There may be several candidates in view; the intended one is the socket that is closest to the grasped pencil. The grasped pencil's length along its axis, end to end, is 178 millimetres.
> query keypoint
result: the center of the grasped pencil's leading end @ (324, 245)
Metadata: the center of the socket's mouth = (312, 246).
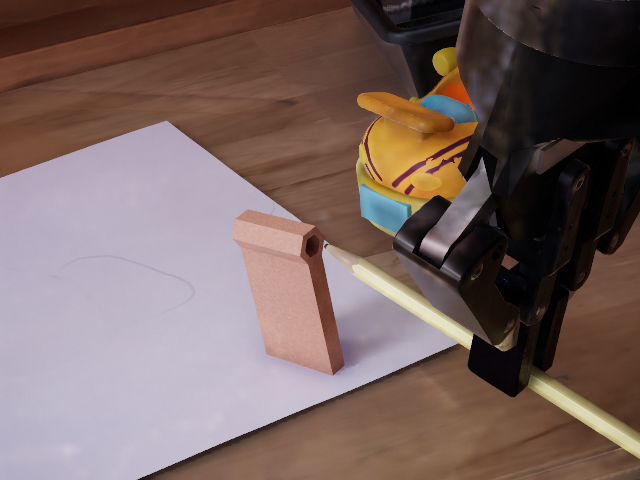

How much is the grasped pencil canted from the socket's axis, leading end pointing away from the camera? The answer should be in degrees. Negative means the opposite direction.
-10
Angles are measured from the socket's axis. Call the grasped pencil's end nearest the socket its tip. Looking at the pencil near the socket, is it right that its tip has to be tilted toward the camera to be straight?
No
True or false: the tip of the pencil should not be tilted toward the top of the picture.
True
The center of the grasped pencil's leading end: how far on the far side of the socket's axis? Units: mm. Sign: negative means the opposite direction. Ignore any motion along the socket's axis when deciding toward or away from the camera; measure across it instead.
-5
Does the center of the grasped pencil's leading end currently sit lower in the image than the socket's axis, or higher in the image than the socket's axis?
Higher
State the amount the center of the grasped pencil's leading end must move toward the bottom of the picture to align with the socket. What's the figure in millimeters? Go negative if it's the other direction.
1
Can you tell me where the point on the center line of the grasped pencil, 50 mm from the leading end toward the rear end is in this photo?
(431, 313)
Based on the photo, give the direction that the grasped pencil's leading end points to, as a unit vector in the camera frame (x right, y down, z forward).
[-0.76, -0.48, 0.44]
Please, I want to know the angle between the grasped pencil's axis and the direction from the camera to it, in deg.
64°
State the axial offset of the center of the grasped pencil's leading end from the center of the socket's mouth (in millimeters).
10 mm
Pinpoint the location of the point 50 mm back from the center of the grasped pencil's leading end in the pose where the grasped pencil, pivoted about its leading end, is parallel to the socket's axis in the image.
(435, 273)
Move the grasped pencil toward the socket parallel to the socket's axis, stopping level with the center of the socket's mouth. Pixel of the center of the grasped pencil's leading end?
(304, 240)
